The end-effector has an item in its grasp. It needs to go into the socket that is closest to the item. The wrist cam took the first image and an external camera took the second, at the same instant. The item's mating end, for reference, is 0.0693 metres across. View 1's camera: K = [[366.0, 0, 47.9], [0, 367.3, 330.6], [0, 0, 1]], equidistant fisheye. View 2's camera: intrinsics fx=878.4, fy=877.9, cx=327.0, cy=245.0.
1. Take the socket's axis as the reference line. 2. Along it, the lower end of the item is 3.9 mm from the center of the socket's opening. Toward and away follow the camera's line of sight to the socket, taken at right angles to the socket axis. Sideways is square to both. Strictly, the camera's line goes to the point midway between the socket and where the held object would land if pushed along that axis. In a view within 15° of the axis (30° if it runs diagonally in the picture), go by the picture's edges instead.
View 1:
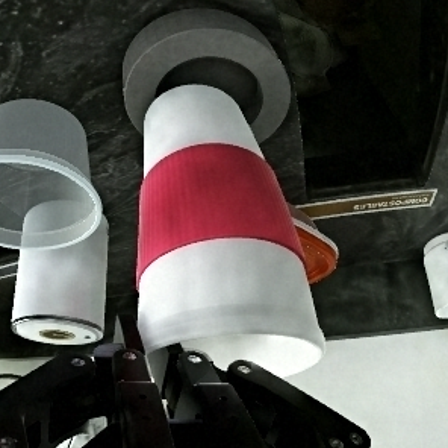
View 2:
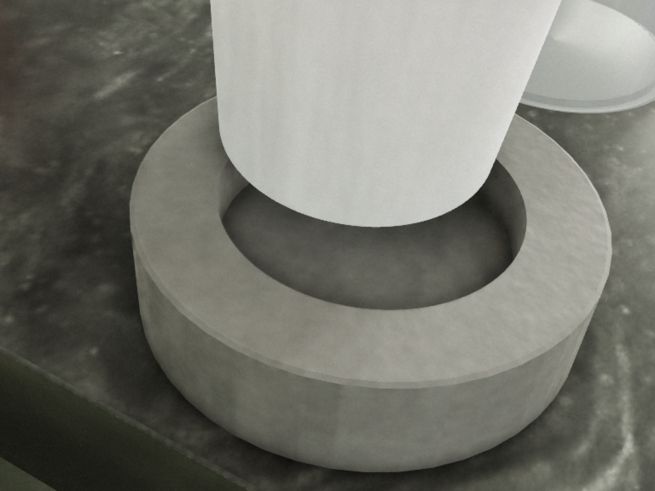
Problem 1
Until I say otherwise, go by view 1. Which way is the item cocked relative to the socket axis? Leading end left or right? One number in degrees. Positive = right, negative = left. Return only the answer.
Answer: -2
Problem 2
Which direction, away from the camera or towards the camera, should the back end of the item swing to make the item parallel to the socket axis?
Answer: Away
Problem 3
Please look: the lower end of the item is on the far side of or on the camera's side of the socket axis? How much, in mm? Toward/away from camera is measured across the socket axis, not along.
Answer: Far side, 14.7 mm
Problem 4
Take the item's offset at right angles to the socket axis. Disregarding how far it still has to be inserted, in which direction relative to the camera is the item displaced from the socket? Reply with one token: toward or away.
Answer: away
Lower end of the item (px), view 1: [194, 125]
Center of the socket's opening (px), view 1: [209, 102]
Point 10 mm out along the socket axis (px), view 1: [212, 111]
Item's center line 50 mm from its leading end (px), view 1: [206, 177]
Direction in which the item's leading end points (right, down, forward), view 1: [0.10, -0.94, 0.33]
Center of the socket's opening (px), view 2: [372, 196]
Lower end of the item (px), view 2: [357, 130]
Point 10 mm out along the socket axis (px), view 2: [376, 161]
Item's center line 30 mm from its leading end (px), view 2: [374, 25]
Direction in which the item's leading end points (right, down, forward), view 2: [-0.10, 0.68, 0.72]
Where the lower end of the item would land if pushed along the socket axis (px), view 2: [356, 143]
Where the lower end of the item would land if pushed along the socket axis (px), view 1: [193, 121]
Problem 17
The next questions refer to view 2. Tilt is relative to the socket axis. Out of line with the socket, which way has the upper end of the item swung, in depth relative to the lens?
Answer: Toward the lens
